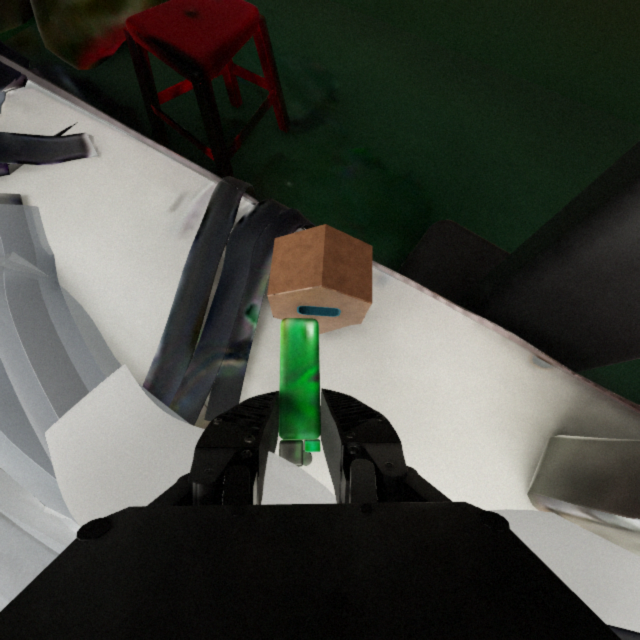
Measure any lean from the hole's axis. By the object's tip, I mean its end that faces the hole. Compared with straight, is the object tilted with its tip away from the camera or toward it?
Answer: It's tilted with its tip toward the camera.
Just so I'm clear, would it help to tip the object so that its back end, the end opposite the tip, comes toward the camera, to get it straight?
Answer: Yes
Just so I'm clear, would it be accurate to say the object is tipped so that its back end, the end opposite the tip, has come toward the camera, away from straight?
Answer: No
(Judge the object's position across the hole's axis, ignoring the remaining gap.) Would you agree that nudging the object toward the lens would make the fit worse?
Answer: Yes
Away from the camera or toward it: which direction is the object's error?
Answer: Toward the camera.
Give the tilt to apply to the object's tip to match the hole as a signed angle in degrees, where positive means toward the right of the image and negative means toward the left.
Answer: +4°
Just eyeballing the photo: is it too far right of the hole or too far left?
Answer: It's too far left.
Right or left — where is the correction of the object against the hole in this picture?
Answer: Right
